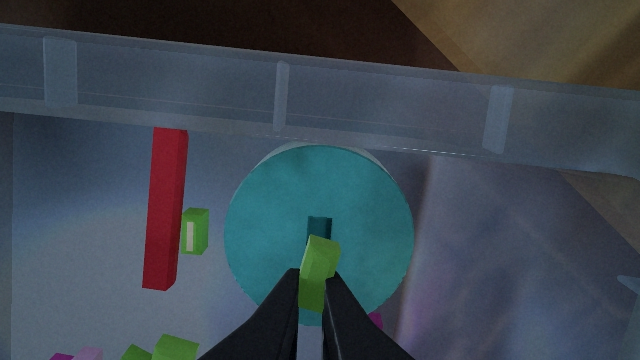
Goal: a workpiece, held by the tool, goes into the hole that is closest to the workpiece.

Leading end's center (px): (315, 266)
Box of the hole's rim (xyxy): [304, 216, 332, 263]
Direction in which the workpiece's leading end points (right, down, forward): [-0.01, -0.10, 0.99]
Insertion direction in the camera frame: [0.01, -0.20, 0.98]
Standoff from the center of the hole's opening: 35 mm
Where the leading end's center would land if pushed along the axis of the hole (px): (318, 226)
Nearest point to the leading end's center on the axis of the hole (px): (316, 284)

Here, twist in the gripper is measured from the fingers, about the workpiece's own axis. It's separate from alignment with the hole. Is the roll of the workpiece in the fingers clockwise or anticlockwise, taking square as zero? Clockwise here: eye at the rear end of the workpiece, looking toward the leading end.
Clockwise

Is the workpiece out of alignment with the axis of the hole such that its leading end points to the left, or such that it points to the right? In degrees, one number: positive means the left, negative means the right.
1

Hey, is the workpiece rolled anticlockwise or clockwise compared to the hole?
Clockwise

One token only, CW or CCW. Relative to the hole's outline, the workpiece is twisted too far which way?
CW

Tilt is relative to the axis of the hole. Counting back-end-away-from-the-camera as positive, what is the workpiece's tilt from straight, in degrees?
-6 degrees

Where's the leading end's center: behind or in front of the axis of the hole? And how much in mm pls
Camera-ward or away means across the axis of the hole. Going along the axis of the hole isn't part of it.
5 mm in front

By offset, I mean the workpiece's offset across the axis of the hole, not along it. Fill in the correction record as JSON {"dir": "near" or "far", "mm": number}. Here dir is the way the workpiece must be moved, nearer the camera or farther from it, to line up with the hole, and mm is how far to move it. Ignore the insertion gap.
{"dir": "far", "mm": 5}
